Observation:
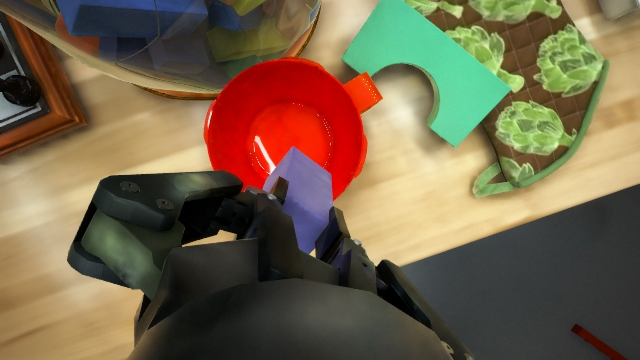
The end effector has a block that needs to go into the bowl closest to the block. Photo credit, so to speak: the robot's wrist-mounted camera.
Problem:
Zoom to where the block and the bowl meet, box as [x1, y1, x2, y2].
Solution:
[140, 20, 480, 360]
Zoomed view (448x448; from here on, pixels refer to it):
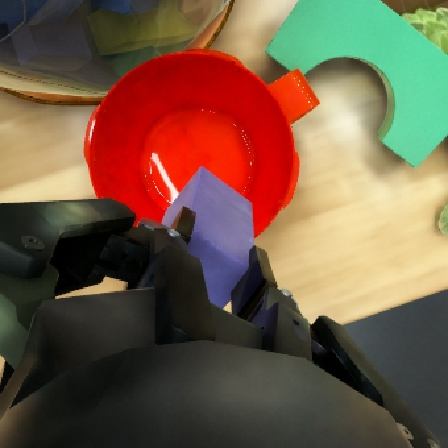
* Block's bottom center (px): [208, 206]
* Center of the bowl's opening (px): [192, 156]
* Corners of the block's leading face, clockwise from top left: [201, 164], [253, 202], [215, 245], [165, 210]
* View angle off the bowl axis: 6 degrees
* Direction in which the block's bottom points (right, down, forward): [0.02, -0.42, 0.91]
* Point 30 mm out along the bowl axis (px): [189, 152]
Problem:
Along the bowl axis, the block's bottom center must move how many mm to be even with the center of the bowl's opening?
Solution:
Can't tell exactly from nearly end-on: about 12 to 42 mm. A look from the side would help.
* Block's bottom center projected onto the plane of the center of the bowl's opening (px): [210, 204]
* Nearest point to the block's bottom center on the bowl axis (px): [188, 152]
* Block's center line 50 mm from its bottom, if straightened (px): [206, 211]
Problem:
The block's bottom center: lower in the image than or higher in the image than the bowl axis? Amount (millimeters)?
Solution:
Lower, 31.7 mm
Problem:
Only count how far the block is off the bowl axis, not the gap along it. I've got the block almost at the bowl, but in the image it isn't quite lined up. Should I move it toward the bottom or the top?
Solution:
top
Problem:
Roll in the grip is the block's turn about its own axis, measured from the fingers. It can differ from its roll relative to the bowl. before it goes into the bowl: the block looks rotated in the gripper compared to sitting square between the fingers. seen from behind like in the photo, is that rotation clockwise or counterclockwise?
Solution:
clockwise
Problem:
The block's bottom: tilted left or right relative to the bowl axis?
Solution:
Right
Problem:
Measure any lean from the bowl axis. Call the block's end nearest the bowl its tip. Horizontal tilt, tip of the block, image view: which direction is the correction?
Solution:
Left
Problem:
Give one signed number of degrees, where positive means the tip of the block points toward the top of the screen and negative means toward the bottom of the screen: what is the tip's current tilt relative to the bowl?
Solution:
22
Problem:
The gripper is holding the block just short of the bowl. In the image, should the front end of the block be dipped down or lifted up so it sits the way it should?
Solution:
down
